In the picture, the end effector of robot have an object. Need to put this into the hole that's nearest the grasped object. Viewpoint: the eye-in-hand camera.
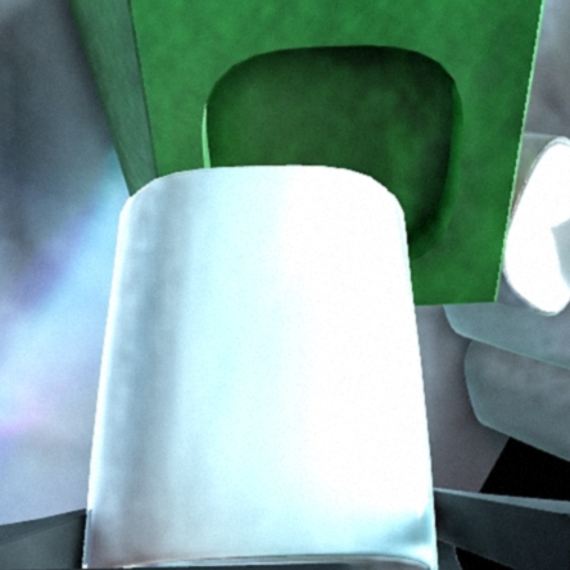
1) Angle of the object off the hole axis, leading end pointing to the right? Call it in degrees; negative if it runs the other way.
2

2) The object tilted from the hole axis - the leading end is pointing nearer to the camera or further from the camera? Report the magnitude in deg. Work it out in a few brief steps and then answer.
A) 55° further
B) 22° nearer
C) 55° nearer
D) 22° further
If it were straight, the object would be seen about 35° from end-on
It's seen about 57° from end-on
Its back end leans 57 - 35 = 22° further from the camera, so its leading end points nearer to the camera
So: B

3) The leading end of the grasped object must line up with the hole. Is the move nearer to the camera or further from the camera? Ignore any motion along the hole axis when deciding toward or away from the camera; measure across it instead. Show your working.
Leading end at (266, 246), hole at (333, 171)
Gap along the axis ≈ 21.9 mm
Pushed straight in, it lands at (266, 205)
Its miss has a component of 29.7 px further from the camera
Scale that way ≈ 2.86 px/mm
Offset = 29.7 / 2.86 = 10.4 mm
So: nearer

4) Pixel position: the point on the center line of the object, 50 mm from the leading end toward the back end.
(266, 416)

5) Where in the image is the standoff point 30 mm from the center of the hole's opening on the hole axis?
(342, 225)

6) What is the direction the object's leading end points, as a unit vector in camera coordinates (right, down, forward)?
[-0.04, -0.84, 0.55]

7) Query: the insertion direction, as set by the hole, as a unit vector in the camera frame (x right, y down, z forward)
[-0.06, -0.57, 0.82]
